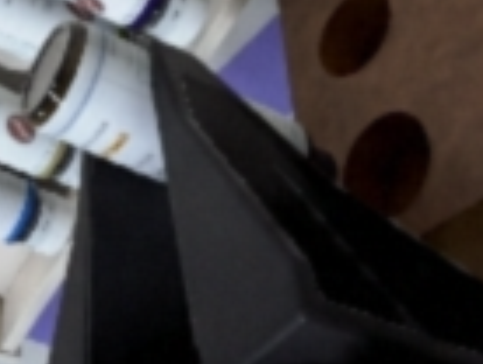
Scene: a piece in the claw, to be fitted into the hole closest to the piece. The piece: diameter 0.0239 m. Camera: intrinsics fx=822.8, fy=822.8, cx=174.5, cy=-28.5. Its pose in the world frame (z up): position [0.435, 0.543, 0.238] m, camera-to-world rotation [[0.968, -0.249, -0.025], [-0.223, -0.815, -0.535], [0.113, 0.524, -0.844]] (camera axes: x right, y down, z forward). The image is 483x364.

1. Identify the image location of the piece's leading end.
(312, 186)
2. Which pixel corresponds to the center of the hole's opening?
(384, 166)
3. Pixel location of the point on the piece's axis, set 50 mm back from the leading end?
(128, 104)
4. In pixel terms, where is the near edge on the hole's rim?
(423, 183)
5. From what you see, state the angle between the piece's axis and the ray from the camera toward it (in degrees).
56 degrees
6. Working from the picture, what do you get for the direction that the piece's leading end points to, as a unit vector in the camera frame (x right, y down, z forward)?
[0.83, 0.43, 0.34]
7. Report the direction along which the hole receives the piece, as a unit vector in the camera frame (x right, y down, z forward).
[0.81, 0.45, 0.38]
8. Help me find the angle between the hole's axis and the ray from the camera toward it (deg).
49 degrees
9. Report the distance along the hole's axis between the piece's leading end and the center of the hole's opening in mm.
14 mm
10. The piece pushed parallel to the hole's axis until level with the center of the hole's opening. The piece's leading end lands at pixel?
(356, 207)
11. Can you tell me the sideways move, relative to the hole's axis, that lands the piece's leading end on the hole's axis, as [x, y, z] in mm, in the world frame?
[8.6, 7.6, -3.5]
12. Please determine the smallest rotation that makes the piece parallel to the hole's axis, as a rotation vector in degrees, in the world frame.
[1, 1, -2]
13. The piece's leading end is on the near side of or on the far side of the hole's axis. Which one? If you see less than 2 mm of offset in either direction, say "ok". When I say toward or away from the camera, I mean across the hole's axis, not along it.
far side
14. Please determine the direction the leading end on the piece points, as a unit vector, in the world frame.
[0.69, -0.72, 0.03]
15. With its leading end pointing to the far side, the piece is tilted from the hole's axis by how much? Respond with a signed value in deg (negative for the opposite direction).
-3
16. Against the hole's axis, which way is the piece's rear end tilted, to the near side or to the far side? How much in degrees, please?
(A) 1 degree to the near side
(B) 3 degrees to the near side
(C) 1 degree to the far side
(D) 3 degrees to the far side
D
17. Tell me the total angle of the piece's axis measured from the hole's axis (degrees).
3 degrees
